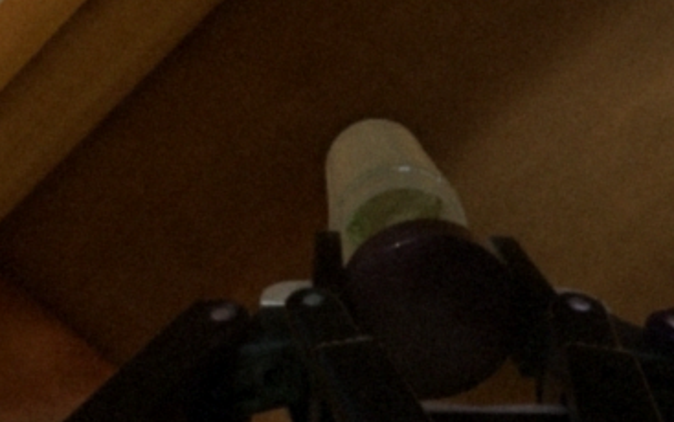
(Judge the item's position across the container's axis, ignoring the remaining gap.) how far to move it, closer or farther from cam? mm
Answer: closer, 6.9 mm
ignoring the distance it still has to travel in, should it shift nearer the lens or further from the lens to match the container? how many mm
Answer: nearer the lens, 6.9 mm
